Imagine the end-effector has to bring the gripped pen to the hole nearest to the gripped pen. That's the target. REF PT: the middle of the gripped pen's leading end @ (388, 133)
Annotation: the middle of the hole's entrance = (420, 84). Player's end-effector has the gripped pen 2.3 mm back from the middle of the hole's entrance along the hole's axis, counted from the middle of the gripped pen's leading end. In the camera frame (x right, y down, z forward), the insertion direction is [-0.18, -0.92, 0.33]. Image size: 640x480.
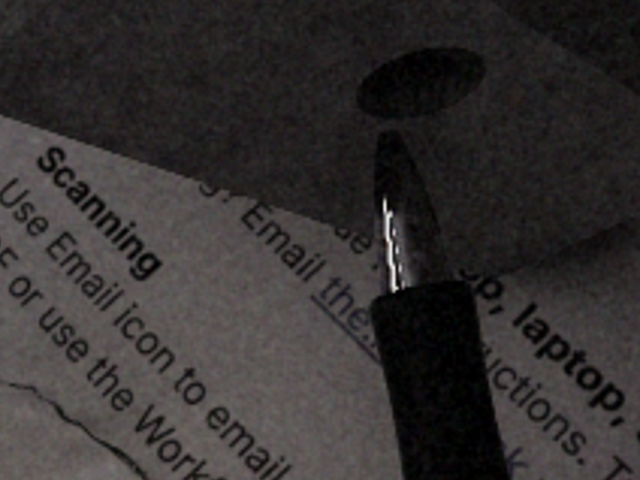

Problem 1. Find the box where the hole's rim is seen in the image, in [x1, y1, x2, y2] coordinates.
[355, 46, 485, 119]
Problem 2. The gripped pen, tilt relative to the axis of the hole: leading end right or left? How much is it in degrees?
Right, 3°
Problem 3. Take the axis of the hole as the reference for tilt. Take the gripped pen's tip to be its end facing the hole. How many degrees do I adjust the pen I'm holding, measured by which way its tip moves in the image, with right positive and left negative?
-3°
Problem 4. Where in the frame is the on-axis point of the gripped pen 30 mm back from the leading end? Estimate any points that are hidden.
(440, 399)
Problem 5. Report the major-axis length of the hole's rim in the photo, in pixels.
134 px
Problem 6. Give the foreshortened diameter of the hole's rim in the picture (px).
64 px
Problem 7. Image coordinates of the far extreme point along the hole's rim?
(427, 115)
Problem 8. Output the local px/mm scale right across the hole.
9.4
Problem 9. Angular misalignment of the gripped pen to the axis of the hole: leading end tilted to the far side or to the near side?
Near side
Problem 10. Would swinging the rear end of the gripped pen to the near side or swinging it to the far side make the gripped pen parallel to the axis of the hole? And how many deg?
Near side, 13°
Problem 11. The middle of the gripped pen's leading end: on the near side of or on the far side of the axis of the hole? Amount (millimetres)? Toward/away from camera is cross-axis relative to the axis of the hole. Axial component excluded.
Far side, 5 mm
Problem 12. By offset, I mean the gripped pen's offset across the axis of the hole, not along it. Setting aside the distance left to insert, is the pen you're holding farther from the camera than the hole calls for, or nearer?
Farther
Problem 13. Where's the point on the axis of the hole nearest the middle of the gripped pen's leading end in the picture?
(425, 103)
